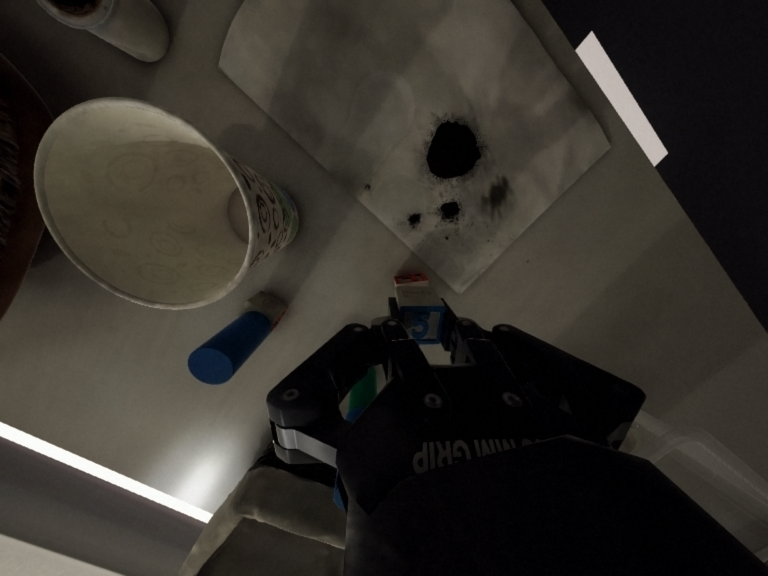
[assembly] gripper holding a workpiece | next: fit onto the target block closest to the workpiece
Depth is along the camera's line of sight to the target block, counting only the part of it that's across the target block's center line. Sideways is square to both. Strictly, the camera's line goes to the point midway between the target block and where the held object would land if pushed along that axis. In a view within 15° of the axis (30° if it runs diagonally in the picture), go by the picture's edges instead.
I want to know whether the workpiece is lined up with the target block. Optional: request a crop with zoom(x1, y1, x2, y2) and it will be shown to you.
zoom(360, 250, 460, 350)
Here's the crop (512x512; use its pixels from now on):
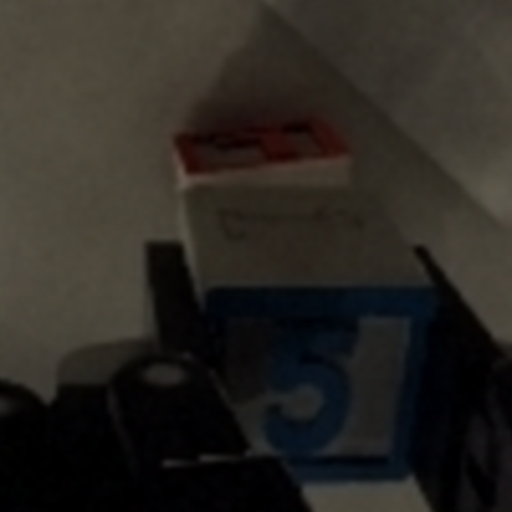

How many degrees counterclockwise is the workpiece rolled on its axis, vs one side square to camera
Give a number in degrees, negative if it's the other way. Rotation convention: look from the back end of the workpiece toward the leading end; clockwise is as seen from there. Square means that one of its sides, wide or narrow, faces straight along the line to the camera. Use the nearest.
-21

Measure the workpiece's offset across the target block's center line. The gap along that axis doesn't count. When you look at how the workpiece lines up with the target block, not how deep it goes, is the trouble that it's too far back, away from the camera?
No

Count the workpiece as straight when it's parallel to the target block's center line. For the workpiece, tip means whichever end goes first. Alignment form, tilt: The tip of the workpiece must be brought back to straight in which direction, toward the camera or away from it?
The tip must be brought back 7° away from the camera.

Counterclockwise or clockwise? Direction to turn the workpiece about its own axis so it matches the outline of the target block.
counterclockwise

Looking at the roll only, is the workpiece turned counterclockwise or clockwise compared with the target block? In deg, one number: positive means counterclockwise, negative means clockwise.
-8

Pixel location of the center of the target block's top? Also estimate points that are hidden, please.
(276, 246)

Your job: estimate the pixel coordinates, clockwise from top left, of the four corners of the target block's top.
(184, 174), (354, 153), (364, 315), (201, 335)

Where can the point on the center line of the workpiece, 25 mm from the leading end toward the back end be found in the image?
(304, 367)

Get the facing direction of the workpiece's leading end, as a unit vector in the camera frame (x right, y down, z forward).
[-0.05, -0.41, 0.91]

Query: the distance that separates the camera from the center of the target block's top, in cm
21.0 cm

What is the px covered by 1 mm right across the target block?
5.7

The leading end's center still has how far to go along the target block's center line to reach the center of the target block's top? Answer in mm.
29.8 mm

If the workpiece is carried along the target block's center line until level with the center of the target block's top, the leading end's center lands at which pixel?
(245, 214)

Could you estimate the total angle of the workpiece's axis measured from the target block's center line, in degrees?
7°
